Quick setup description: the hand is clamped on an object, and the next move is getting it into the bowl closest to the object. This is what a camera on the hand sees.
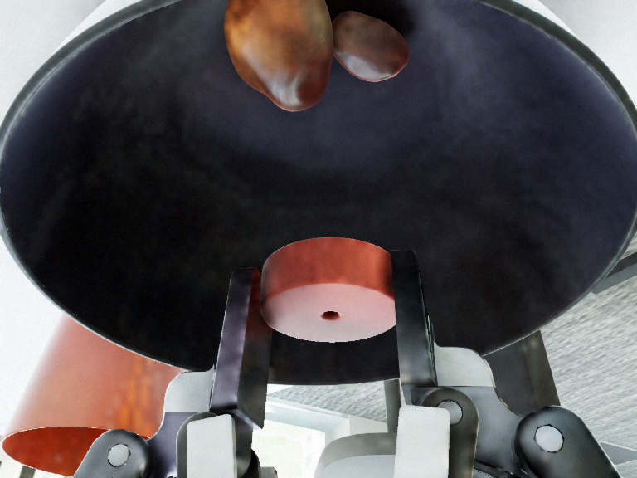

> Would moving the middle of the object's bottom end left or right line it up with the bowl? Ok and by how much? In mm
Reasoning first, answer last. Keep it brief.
Leading end at (331, 272), bowl at (322, 261)
Gap along the axis ≈ 4.0 mm
Pushed straight in, it lands at (330, 260)
Its miss has a component of 8.6 px right
Scale that way ≈ 3.56 px/mm
Offset = 8.6 / 3.56 = 2.4 mm
Final answer: left, 2.4 mm

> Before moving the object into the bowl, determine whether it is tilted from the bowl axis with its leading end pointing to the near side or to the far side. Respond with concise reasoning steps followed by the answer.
If it were straight, the object would be seen about 56° from end-on
It's seen about 61° from end-on
Its back end leans 61 - 56 = 5° to the far side, so its leading end points to the near side
Final answer: near side

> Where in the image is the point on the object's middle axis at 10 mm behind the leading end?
(331, 305)

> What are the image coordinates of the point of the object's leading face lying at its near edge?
(331, 235)

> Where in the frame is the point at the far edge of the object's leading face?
(331, 303)

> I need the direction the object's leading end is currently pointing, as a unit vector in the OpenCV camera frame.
[0.02, -0.84, 0.54]

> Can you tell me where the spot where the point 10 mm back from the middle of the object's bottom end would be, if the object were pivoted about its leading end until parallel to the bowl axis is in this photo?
(331, 303)
